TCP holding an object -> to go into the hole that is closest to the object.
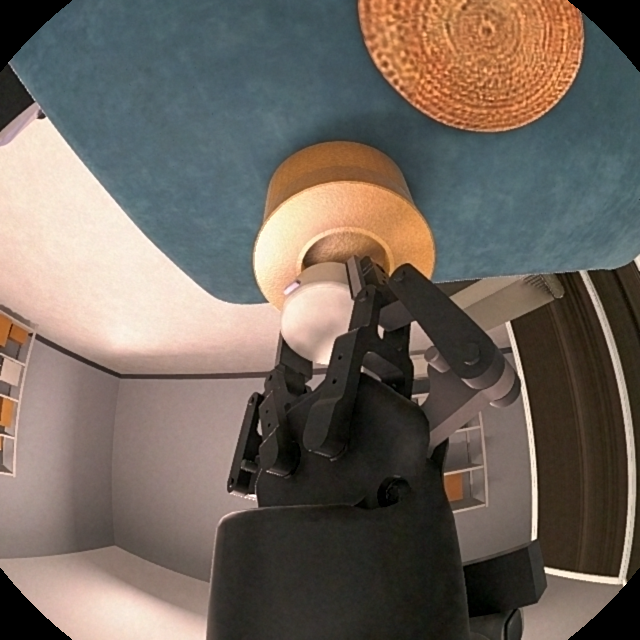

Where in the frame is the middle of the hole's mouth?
[345, 270]

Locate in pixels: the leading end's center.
[332, 303]

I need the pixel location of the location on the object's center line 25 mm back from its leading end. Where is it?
[328, 326]

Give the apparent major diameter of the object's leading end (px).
88 px

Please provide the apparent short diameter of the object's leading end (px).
76 px

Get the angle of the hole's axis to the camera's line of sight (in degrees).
36°

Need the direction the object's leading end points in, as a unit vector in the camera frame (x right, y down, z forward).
[0.12, -0.56, 0.82]

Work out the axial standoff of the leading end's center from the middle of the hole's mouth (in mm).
14.3 mm

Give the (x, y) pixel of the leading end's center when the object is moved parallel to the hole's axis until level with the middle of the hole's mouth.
[331, 288]

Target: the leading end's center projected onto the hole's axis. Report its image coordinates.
[347, 285]

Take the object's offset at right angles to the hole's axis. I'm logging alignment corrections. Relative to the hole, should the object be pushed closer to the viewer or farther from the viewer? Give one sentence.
It should be pushed closer to the viewer.

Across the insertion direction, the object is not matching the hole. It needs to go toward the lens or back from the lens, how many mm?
Toward the lens, 13.1 mm.

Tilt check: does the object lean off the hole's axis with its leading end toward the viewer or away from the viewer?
Away

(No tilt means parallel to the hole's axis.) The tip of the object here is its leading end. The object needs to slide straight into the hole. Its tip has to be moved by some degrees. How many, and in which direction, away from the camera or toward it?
12 degrees, toward the camera.

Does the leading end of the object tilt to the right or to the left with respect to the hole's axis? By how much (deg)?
Right, 5°

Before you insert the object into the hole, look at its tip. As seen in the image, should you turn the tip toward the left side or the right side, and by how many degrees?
The left side, 5 degrees
